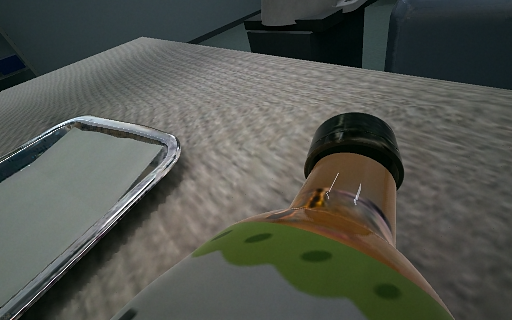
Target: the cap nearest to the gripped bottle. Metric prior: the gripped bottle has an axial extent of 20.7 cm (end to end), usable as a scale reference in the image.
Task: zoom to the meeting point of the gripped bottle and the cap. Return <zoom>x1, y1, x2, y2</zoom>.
<zoom>230, 70, 480, 320</zoom>
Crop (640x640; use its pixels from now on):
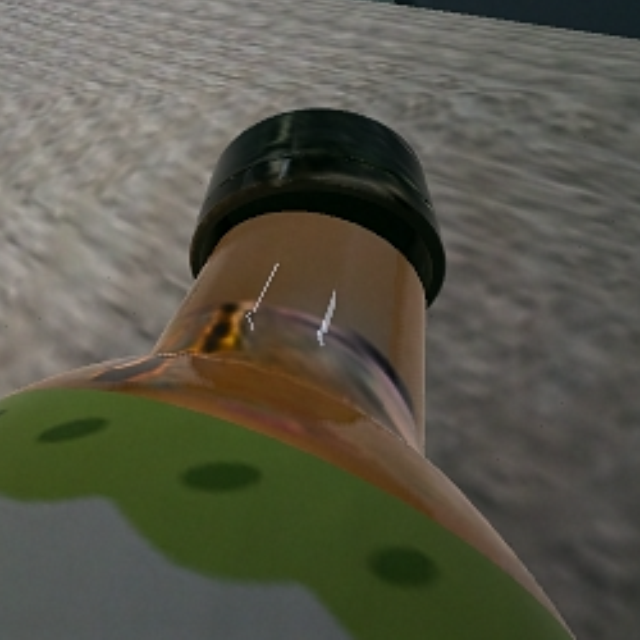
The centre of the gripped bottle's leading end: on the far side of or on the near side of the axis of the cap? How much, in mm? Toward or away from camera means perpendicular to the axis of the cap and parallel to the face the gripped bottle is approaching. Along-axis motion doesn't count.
near side, 0.2 mm
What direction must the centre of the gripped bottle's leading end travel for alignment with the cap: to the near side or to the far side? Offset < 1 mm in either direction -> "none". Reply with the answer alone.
none
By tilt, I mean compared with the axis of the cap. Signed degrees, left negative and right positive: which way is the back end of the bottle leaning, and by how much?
-10.1°
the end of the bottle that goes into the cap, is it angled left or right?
right
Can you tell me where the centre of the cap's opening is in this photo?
[308, 274]
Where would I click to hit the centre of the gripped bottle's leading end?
[309, 291]
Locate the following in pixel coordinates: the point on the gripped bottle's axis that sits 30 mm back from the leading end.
[245, 501]
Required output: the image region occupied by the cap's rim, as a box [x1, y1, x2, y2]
[200, 191, 432, 342]
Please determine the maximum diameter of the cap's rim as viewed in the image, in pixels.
233 px
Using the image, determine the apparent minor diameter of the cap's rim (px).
151 px
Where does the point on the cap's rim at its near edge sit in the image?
[311, 189]
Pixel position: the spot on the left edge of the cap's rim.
[199, 268]
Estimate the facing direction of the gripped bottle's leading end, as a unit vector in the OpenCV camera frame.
[0.46, -0.63, 0.63]
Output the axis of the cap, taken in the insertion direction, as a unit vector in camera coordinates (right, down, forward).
[0.29, -0.67, 0.68]
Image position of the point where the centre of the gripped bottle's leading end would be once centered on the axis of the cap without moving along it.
[307, 292]
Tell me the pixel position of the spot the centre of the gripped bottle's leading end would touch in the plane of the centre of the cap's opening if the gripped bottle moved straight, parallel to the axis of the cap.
[310, 272]
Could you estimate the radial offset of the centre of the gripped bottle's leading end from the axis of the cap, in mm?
0.3 mm
